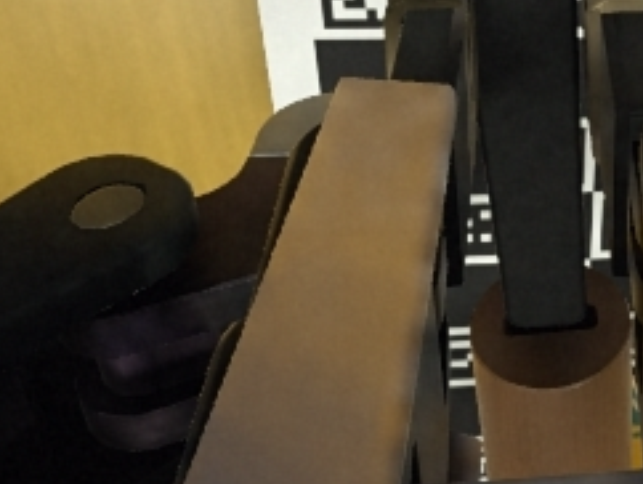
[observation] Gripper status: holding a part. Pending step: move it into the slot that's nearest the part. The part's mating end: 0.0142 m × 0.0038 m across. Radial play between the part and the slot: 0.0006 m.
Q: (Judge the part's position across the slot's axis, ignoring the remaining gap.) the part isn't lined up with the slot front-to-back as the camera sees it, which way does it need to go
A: back, away from the camera
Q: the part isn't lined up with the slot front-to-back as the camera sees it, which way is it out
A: forward, toward the camera
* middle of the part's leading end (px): (548, 320)
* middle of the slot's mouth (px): (550, 320)
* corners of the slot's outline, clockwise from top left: (503, 312), (596, 303), (598, 327), (503, 337)
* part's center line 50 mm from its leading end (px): (526, 54)
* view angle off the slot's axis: 42°
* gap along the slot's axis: 3.1 mm
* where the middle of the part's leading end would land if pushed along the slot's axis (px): (549, 334)
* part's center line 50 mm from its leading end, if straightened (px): (529, 55)
